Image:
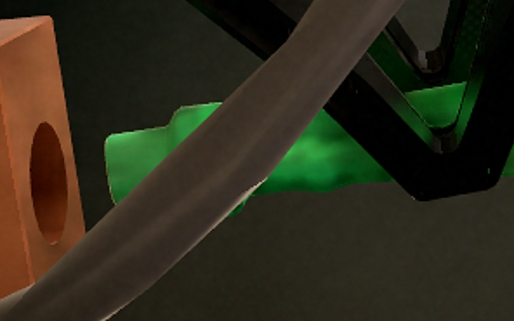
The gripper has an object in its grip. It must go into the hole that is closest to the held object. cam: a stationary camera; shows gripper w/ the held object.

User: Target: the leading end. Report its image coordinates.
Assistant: [110, 172]
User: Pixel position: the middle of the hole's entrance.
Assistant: [49, 183]
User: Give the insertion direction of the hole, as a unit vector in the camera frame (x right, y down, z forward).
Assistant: [-0.98, 0.08, 0.16]
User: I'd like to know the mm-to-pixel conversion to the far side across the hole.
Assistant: 1.9
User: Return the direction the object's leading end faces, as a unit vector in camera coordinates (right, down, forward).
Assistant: [-0.99, 0.13, -0.01]
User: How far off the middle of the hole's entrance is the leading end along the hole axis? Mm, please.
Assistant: 10.8 mm
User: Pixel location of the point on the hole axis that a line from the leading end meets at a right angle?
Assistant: [111, 177]
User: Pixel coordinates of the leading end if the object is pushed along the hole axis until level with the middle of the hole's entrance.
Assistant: [48, 177]
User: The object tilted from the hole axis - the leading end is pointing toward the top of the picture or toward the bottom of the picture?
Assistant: Down
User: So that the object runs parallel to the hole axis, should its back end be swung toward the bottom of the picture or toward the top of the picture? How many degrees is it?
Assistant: 2° down
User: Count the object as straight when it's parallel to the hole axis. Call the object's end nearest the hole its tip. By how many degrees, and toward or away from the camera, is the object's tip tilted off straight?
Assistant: 10 degrees, toward the camera.
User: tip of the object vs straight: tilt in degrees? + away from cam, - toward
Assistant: -10°
